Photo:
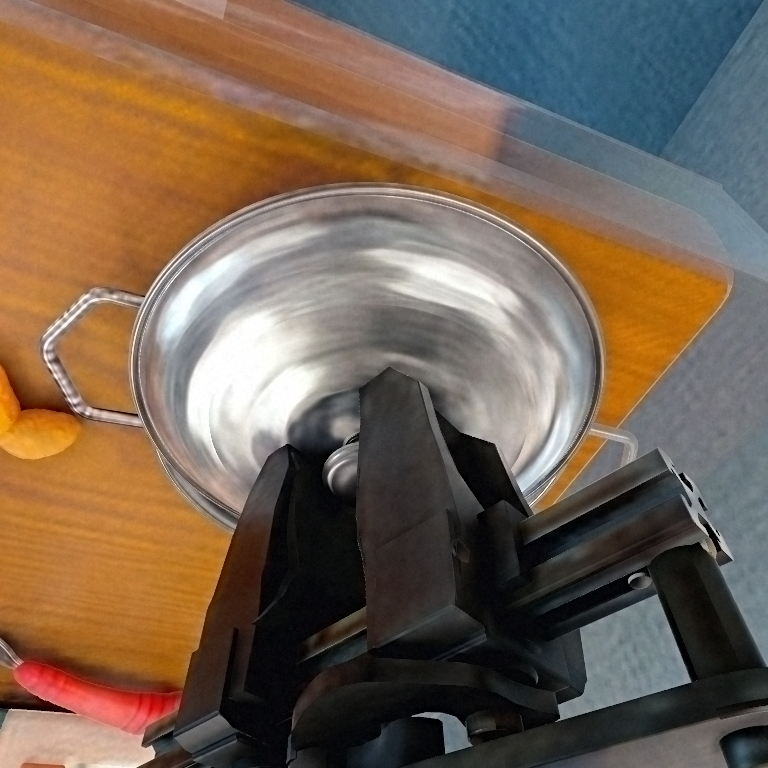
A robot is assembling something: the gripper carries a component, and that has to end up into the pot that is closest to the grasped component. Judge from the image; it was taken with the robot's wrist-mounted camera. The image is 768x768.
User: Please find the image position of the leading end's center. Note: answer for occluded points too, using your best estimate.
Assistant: (370, 395)

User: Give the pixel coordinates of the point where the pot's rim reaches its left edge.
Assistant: (158, 448)

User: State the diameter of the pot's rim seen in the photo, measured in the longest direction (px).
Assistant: 421

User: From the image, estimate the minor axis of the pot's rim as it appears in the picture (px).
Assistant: 298

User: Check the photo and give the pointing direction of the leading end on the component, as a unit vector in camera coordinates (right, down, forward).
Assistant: [-0.01, -0.66, 0.75]

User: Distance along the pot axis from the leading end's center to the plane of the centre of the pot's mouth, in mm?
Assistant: 5.2 mm

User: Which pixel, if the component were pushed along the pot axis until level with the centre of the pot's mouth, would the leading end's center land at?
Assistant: (370, 379)

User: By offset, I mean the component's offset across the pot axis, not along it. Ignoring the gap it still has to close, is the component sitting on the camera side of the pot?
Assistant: Yes

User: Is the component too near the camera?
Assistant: Yes

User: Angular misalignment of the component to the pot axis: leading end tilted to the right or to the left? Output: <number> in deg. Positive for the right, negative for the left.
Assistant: 1
